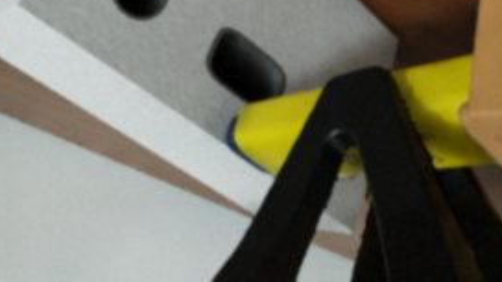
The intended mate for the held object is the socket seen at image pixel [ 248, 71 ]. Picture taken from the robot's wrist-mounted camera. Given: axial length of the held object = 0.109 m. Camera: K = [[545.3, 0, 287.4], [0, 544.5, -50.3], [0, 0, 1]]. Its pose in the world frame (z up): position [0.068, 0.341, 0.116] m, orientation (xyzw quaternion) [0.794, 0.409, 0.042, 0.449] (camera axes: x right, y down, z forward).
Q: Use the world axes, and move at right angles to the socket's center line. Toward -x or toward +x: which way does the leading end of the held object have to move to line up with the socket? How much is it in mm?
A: -x, 6 mm
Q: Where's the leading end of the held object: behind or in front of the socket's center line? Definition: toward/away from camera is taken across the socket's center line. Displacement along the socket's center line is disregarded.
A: in front
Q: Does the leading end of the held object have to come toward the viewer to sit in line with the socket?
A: no
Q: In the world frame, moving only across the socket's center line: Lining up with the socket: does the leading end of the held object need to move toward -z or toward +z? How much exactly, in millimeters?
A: -z, 20 mm
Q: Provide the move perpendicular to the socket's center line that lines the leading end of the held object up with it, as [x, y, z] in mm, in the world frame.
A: [-5.6, 0.0, -19.6]
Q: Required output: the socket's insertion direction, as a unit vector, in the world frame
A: [0.00, -1.00, 0.00]
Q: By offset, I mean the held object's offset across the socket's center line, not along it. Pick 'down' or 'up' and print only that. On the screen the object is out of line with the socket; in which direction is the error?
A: down
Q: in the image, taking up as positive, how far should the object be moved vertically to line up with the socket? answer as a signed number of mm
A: +20 mm
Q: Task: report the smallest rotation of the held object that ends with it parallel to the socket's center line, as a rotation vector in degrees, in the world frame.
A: [6, 0, 3]
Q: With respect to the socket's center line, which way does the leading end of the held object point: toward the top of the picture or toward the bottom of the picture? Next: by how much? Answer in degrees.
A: down, 4 degrees
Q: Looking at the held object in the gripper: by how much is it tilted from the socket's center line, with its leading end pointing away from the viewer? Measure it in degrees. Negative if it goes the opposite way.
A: -6
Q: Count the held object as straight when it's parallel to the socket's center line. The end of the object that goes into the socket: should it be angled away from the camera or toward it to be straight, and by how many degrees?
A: Away from the camera, 6°
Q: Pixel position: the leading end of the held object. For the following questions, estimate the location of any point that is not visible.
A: (248, 145)
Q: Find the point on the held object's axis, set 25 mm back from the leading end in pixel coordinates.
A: (322, 134)
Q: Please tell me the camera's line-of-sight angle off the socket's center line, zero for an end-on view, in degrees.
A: 40 degrees
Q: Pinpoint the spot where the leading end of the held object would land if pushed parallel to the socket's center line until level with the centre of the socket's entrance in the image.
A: (237, 145)
